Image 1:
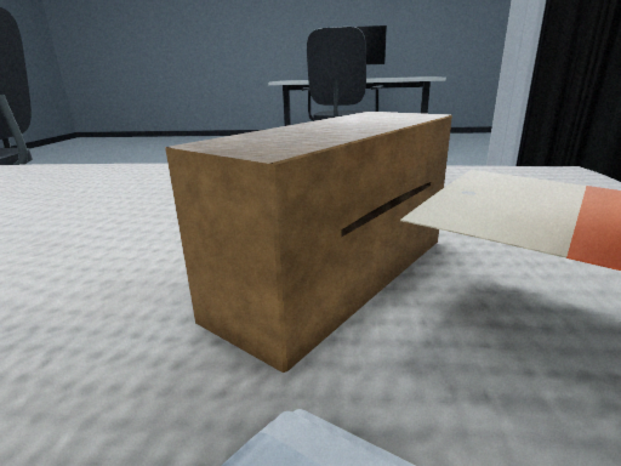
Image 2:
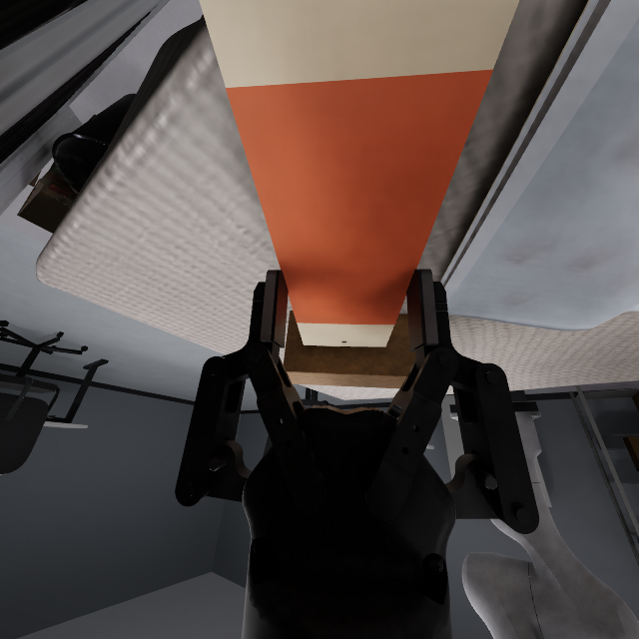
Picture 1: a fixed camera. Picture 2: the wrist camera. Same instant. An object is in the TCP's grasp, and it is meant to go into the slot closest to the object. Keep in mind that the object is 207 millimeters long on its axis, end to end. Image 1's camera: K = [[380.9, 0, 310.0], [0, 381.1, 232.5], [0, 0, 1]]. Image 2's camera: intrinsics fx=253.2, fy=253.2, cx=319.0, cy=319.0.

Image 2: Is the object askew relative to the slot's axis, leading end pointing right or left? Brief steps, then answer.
Leading end at (344, 346)
50 mm back along its center line: (345, 314)
If it were straight, that would be at (347, 317)
The difference has a component of 2.8 px left
At about 1.53 px/mm, that's 2.8 / 1.53 = 1.8 mm
Its back end leans asin(1.8 / 50) = 2° that way, so its leading end points right
Final answer: right
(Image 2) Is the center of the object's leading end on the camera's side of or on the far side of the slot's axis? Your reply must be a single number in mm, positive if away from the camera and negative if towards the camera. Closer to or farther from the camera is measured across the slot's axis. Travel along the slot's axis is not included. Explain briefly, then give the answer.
Image 2: leading end at (344, 346), slot at (343, 345)
Image 1: leading end at (442, 189), slot at (394, 202)
Let g be the gap along the axis, d the offset away from image 2's camera, and s the offset to the right in image 2
s ≈ 0.1 mm
In image 2 it looks -0.5 mm out along the axis: 0.38 g + 0.93 d = -0.5
In image 1 it looks 14.9 mm out along the axis: 0.91 g + 0.1 d - 0.41 s = 14.9
Solving: g = 17.3 mm, d = -7.6 mm
Final answer: -7.6
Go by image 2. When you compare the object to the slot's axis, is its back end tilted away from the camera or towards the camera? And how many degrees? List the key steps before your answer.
If it were straight, the object would be seen about 22° from end-on
It's seen about 24° from end-on
Its back end leans 24 - 22 = 2° away from the camera, so its leading end points towards the camera
Final answer: 2 deg away
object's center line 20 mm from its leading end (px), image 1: (506, 201)
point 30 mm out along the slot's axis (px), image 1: (477, 218)
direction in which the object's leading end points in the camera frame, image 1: [-0.80, -0.24, 0.55]
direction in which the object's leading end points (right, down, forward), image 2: [0.07, 0.50, 0.86]
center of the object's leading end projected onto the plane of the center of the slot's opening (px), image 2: (343, 353)
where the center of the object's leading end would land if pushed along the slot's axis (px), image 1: (396, 182)
